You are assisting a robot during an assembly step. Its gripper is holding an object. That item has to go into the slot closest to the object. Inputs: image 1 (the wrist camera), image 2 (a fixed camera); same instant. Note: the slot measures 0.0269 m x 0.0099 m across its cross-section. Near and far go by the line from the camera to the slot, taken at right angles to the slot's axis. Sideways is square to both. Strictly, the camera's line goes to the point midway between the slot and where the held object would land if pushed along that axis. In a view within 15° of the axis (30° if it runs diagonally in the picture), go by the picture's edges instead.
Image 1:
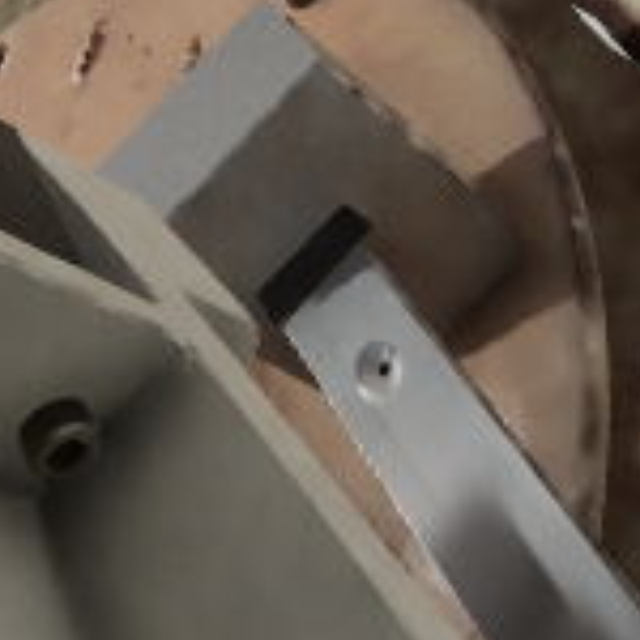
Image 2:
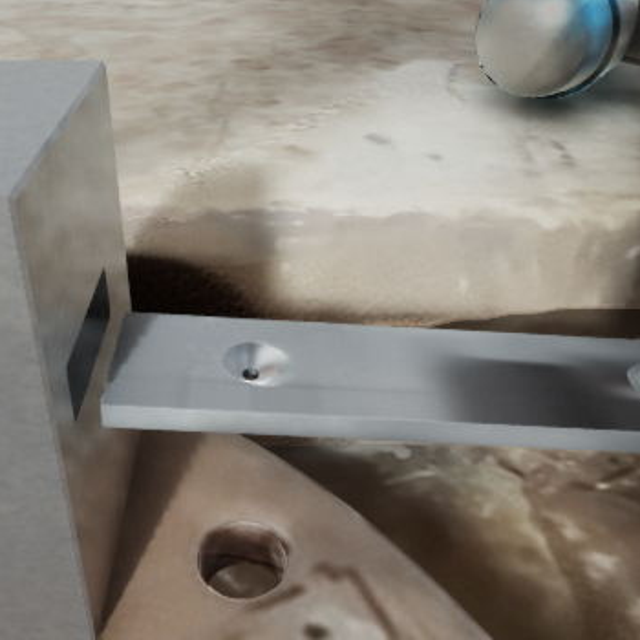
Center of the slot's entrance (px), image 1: [309, 265]
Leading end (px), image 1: [326, 288]
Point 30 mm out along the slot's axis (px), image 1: [385, 379]
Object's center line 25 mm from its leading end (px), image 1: [395, 385]
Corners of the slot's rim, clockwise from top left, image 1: [344, 203], [374, 225], [275, 325], [243, 306]
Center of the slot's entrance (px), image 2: [91, 338]
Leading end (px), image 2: [113, 365]
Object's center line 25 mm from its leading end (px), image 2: [276, 374]
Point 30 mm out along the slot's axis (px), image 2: [290, 339]
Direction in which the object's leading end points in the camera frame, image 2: [-1.00, -0.06, -0.04]
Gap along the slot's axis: 3 mm
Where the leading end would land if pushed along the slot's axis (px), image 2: [93, 365]
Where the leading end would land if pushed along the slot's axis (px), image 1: [319, 277]
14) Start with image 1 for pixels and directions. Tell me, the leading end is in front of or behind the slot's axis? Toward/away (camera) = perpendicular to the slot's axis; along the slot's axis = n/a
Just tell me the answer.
Behind
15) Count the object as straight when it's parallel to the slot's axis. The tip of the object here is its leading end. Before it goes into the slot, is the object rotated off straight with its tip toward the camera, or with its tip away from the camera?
It's rotated with its tip toward the camera.
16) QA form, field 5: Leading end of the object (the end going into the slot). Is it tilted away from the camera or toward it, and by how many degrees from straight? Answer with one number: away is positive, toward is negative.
-3°
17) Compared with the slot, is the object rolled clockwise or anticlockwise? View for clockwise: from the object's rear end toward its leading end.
Anticlockwise
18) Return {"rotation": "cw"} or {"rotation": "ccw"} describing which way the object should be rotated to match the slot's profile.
{"rotation": "cw"}
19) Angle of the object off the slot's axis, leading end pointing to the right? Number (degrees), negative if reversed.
-1
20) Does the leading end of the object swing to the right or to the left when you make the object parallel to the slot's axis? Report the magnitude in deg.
Right, 1°
